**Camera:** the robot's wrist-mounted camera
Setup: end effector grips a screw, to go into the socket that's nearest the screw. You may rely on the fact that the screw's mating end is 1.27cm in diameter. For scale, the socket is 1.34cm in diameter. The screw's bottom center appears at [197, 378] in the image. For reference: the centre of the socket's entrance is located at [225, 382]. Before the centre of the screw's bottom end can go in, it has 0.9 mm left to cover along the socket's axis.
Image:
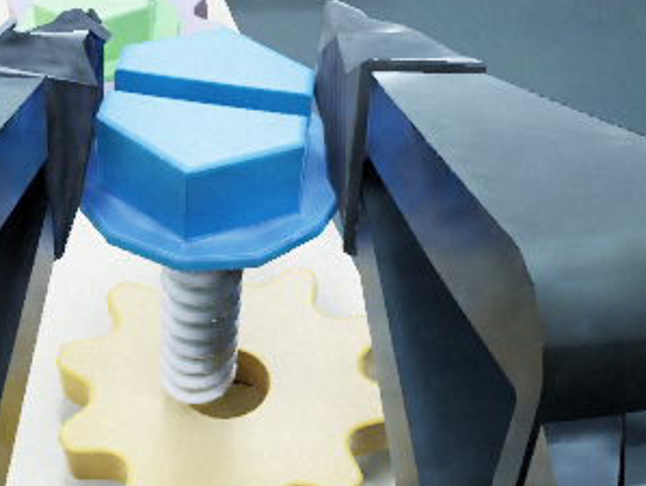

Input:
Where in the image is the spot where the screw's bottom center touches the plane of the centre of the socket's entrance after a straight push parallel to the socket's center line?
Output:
[197, 381]
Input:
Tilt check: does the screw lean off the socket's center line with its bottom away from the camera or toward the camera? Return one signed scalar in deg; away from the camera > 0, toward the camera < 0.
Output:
-1.0
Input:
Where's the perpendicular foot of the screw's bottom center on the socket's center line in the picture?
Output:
[224, 379]
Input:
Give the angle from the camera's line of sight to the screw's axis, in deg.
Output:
35.2
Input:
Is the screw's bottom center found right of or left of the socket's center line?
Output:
left
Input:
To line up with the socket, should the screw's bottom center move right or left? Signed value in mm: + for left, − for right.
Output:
-4.1
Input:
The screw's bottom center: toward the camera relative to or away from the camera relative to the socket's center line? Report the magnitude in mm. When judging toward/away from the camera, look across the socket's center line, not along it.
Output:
0.5 mm away
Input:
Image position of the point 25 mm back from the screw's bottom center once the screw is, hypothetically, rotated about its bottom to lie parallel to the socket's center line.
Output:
[190, 279]
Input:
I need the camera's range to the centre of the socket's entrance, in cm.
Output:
17.6 cm
